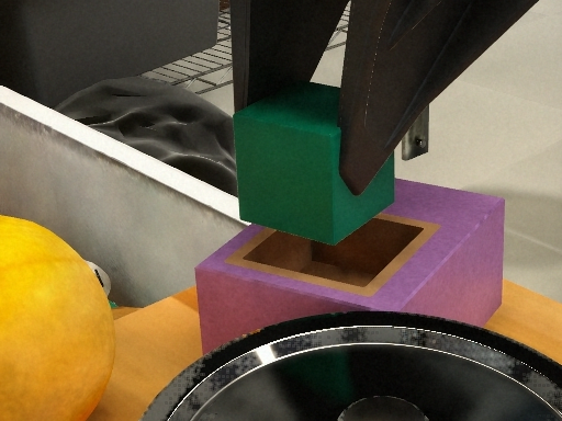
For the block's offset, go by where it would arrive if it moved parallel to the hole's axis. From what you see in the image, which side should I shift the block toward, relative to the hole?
The right

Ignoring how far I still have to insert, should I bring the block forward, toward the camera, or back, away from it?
I should bring it forward.

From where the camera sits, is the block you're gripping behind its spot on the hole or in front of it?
Behind

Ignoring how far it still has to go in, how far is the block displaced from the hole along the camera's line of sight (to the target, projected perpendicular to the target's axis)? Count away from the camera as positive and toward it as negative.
+2.3 mm

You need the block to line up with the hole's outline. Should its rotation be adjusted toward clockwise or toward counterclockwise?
It should be adjusted toward counterclockwise.

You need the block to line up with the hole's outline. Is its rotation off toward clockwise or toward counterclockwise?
It's off toward clockwise.

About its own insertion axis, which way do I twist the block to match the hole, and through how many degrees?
Counterclockwise, through 5 degrees.
